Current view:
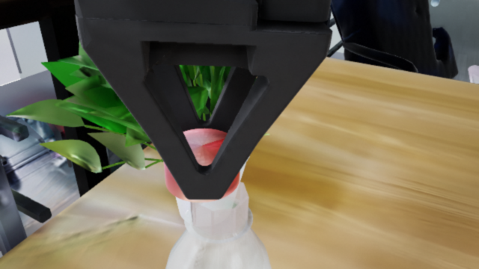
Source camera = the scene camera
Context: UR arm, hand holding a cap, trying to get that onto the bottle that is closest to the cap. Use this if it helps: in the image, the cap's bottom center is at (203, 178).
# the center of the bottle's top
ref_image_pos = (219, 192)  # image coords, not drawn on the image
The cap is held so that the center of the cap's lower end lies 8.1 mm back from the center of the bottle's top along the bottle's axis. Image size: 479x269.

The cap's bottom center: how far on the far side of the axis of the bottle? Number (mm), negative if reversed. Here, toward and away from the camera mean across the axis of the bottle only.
0
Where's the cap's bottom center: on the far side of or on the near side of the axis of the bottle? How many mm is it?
0 mm
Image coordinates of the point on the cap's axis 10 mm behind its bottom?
(202, 159)
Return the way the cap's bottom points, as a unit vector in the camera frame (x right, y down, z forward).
[-0.03, 0.86, 0.51]
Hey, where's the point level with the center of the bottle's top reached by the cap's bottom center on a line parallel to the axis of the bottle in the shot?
(203, 192)
